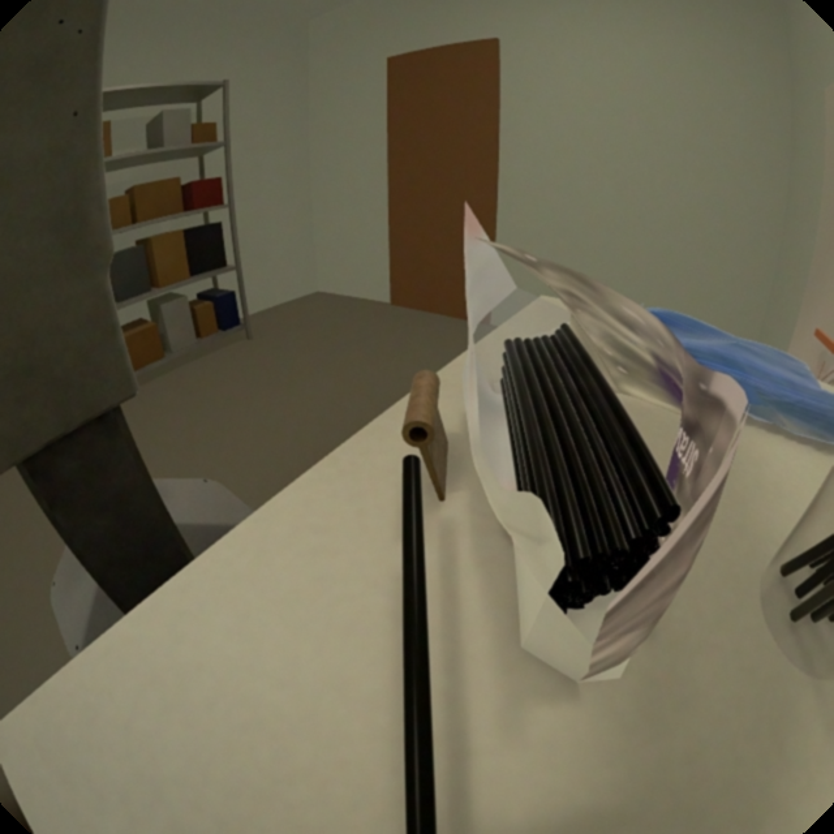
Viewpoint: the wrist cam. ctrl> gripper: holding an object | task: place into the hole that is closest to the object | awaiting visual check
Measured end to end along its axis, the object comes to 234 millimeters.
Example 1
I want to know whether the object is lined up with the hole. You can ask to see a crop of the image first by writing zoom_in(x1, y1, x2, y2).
zoom_in(340, 400, 480, 540)
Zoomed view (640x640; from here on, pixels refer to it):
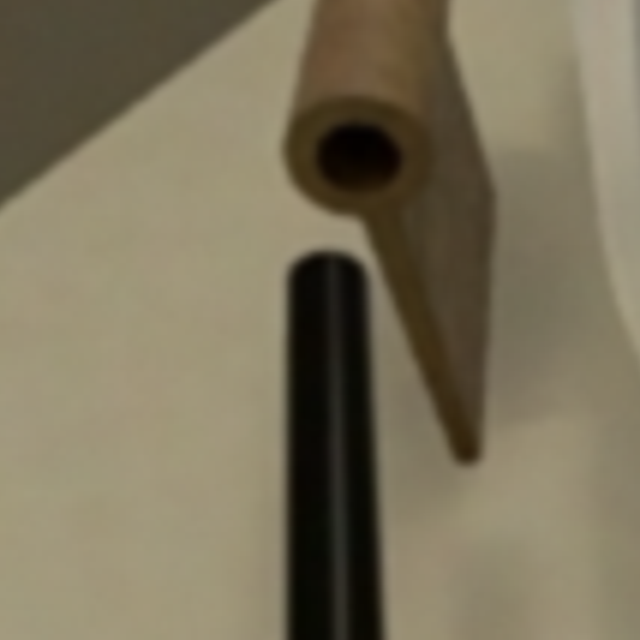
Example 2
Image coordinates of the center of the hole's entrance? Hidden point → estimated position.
(357, 158)
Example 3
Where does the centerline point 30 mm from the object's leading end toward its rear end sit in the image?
(332, 508)
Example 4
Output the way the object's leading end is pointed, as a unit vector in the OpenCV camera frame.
[-0.03, -0.61, 0.79]
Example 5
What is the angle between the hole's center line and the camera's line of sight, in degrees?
36°
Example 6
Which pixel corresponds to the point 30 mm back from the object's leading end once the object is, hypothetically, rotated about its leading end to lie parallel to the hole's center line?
(292, 488)
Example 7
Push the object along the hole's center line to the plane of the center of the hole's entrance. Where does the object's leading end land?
(350, 146)
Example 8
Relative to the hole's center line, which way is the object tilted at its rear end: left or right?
right
